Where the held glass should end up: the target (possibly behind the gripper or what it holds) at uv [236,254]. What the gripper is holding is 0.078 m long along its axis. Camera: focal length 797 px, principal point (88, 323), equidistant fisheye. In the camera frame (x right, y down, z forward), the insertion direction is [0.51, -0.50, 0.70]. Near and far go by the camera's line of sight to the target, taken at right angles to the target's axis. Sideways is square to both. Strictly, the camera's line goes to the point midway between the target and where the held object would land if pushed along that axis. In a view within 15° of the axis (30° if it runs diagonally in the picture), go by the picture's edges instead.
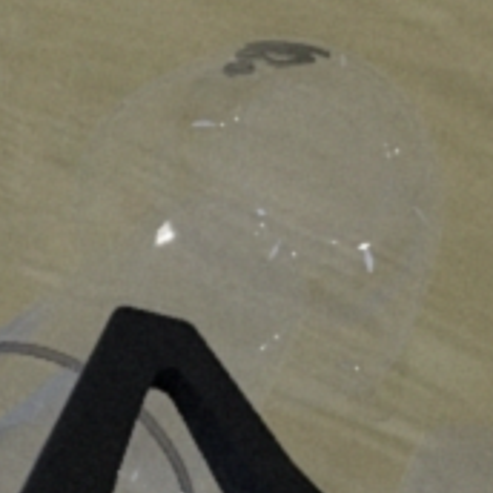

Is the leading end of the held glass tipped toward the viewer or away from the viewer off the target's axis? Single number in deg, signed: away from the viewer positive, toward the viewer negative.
1
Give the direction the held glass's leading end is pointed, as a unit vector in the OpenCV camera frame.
[0.50, -0.50, 0.71]
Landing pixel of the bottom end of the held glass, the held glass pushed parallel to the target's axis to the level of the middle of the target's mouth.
(224, 273)
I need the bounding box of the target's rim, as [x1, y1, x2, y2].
[80, 76, 417, 405]
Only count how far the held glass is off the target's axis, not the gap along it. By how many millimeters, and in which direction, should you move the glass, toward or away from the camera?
7 mm toward the camera
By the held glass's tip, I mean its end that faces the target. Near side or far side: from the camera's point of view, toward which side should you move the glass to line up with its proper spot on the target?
Near side
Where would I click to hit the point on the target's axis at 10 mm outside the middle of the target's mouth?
(221, 273)
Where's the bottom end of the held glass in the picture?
(220, 278)
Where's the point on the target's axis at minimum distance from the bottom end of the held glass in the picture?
(232, 259)
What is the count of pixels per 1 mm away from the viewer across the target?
3.3
